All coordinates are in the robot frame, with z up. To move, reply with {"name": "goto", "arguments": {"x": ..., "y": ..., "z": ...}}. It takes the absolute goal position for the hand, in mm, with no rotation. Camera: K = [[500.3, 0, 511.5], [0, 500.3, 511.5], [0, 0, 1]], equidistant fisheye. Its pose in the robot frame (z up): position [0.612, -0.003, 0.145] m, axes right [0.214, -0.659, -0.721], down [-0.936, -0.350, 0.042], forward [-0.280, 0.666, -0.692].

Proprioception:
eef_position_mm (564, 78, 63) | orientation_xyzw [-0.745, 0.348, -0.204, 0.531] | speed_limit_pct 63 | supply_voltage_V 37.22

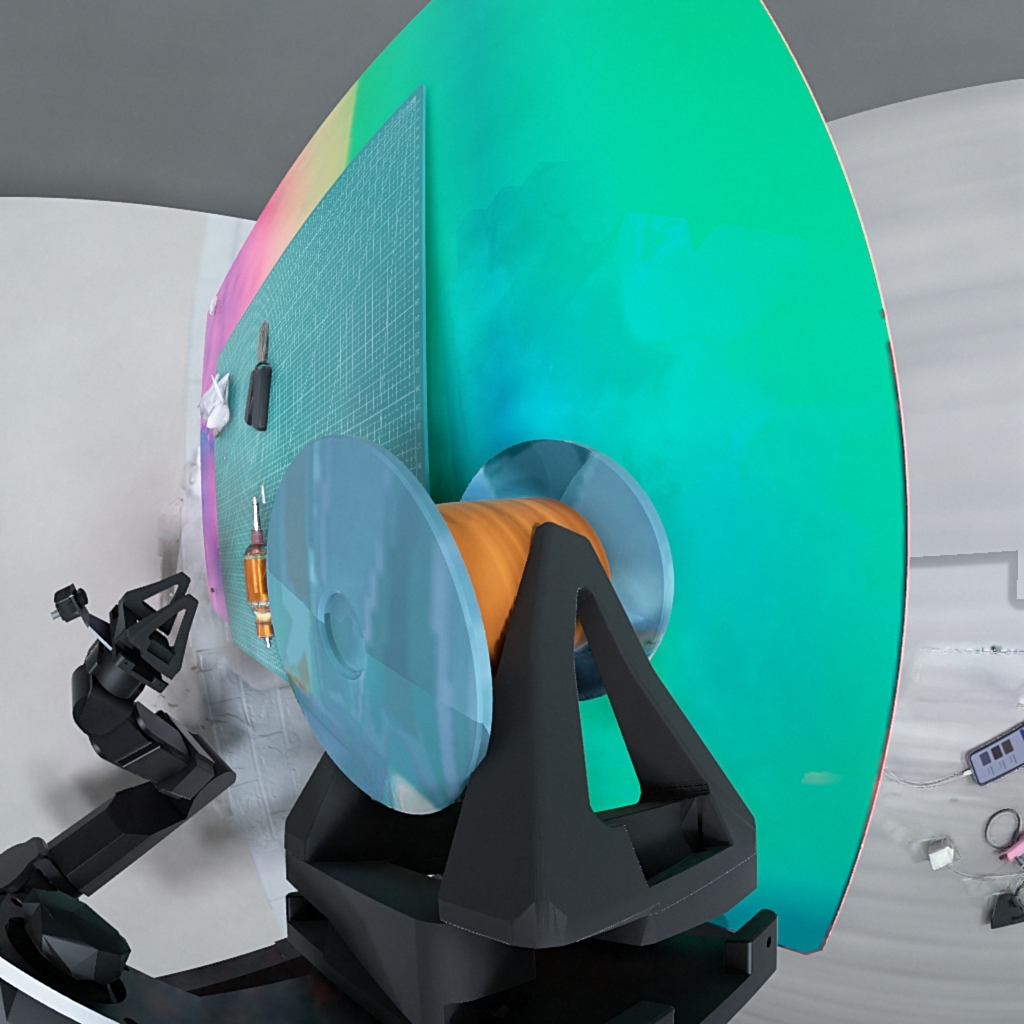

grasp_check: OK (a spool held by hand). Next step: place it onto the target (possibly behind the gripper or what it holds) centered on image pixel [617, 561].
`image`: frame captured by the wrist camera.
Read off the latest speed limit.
63%
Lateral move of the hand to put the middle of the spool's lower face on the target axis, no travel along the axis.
{"name": "goto", "arguments": {"x": 559, "y": 84, "z": 63}}
